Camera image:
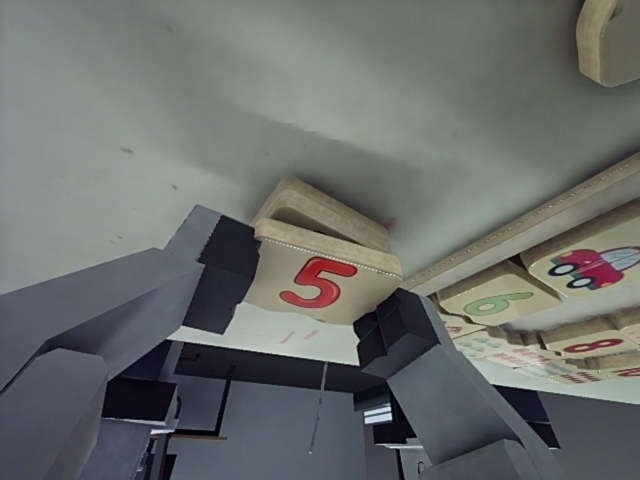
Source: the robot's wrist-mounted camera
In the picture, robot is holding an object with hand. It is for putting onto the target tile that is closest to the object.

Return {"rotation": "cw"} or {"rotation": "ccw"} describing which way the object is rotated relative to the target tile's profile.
{"rotation": "ccw"}
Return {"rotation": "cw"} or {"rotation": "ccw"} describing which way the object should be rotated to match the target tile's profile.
{"rotation": "cw"}
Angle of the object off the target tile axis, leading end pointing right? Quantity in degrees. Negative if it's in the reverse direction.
1
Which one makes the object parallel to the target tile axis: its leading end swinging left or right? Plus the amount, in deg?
Left, 1 deg
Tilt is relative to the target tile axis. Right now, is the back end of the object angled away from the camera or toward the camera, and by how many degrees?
Toward the camera, 5 degrees
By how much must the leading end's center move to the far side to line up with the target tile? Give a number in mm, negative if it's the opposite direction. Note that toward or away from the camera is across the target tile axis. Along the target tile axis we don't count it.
0.0
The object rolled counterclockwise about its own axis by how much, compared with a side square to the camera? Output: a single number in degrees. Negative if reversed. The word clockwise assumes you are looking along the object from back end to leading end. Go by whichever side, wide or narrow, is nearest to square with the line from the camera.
-17
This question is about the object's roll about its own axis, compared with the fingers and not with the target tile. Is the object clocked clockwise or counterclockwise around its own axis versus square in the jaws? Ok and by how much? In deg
Counterclockwise, 9 deg
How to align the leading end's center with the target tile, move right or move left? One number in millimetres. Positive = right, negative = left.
-0.5
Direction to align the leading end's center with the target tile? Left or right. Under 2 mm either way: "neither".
neither
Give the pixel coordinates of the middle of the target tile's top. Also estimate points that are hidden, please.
(313, 263)
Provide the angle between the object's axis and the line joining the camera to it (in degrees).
52 deg
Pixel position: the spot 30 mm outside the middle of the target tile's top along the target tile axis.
(306, 389)
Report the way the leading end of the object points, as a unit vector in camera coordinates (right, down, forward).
[0.05, -0.70, 0.71]
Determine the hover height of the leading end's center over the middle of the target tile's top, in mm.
3.0 mm
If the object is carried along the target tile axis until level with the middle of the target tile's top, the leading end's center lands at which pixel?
(315, 263)
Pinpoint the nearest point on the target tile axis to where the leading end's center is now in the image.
(313, 272)
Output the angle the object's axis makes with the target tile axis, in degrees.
6 deg
